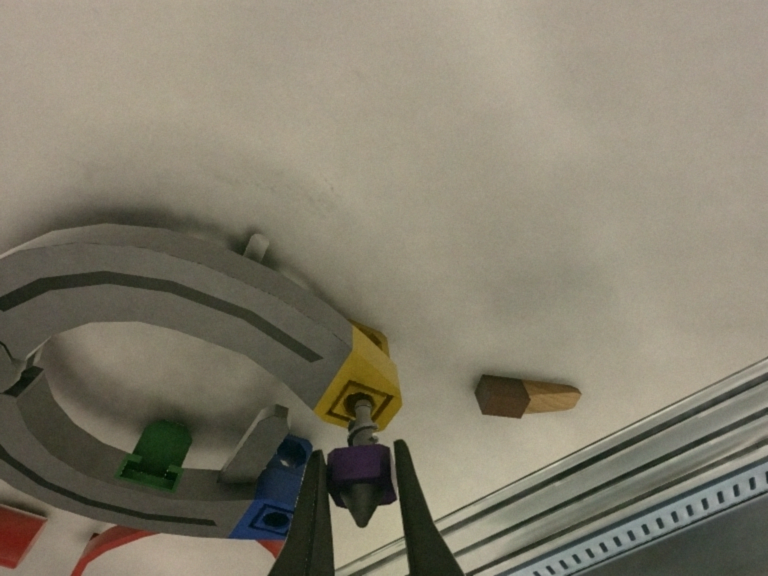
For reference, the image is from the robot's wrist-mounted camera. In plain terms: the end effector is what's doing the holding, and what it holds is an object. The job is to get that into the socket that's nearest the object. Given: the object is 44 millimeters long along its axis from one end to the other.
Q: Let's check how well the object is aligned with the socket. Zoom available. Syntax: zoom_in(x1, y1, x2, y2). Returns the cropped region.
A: zoom_in(280, 360, 410, 490)
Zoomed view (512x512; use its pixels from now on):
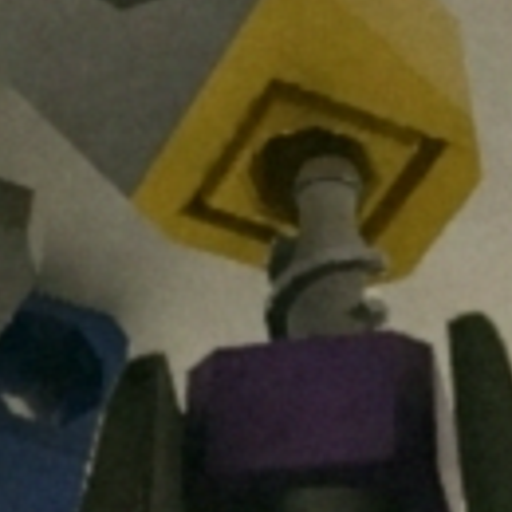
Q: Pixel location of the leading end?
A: (328, 169)
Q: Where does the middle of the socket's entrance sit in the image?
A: (310, 178)
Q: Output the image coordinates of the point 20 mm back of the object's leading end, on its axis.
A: (326, 362)
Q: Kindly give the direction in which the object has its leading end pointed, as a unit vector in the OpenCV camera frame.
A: [-0.03, -0.64, 0.77]
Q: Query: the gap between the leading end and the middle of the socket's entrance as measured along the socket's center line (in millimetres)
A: 2.3
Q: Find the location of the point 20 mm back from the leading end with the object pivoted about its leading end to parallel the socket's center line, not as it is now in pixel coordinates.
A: (335, 337)
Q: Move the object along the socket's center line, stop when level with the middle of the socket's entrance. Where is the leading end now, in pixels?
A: (327, 151)
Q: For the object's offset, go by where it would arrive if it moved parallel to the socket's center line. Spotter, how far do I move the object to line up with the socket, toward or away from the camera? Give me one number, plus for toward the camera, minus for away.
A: -3.5 mm
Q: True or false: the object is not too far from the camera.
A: True
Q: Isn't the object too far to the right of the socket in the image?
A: Yes
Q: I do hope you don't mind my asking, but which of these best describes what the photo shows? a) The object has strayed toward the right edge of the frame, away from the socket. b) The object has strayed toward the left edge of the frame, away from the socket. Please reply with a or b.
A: a
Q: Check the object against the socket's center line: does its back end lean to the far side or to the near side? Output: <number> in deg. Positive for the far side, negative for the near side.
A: 10
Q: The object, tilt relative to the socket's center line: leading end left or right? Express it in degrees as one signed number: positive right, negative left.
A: 3
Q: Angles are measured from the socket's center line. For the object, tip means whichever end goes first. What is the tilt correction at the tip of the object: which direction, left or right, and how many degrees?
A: Left, 3°
